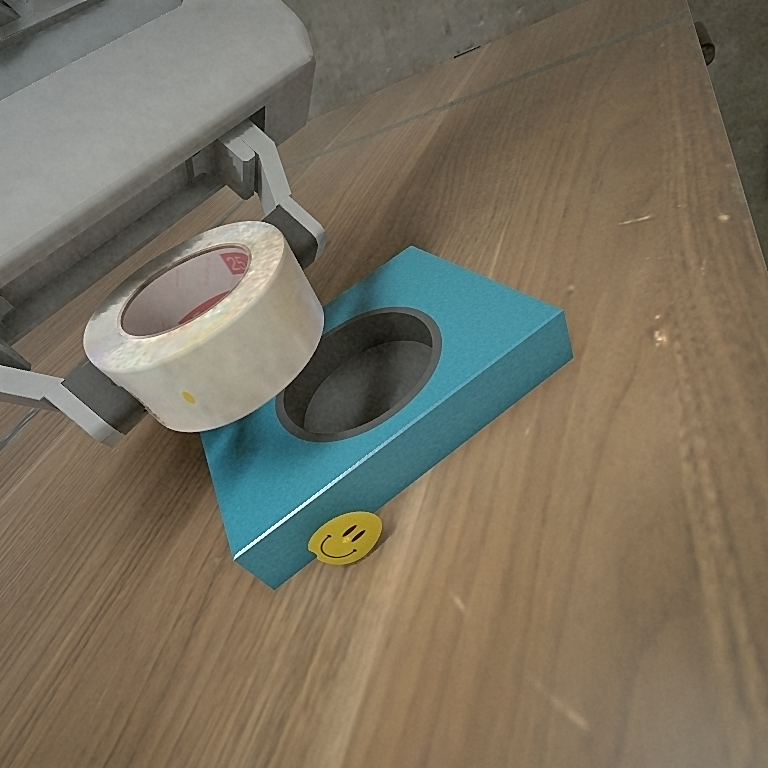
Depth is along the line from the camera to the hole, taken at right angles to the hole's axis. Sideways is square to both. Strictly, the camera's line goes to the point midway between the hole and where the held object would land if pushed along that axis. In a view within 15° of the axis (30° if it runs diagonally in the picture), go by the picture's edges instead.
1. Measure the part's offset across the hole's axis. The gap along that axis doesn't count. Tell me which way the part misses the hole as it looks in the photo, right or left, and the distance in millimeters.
Left, 32.7 millimeters

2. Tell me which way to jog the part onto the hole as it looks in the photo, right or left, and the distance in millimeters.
Right, 32.7 millimeters

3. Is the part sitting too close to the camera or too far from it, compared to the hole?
Too close

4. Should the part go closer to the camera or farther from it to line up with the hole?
Farther

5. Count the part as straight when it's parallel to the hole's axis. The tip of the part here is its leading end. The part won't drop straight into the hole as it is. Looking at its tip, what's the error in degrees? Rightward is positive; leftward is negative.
-2°

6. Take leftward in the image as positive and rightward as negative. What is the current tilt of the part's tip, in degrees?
2°

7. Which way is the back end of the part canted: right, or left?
It's canted right.

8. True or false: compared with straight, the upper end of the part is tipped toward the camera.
True

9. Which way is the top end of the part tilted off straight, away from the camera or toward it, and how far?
Toward the camera, 7 degrees
